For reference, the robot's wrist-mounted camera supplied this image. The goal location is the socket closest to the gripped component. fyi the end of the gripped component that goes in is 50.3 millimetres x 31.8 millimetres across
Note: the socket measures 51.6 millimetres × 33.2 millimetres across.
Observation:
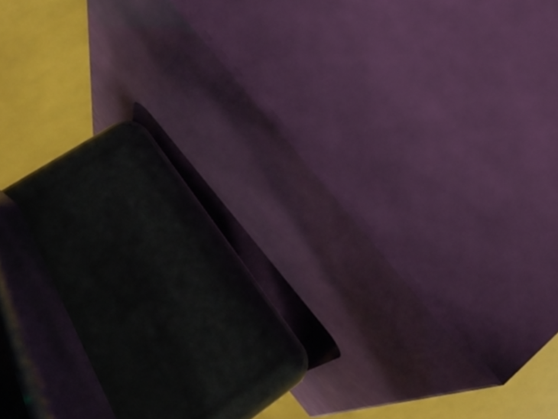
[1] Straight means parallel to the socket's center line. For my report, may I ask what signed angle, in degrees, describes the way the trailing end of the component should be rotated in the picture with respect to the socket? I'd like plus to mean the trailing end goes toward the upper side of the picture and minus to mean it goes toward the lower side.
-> -4°

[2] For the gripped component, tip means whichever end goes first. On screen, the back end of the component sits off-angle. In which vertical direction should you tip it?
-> Down

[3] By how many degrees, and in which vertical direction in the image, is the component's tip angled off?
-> 4° down
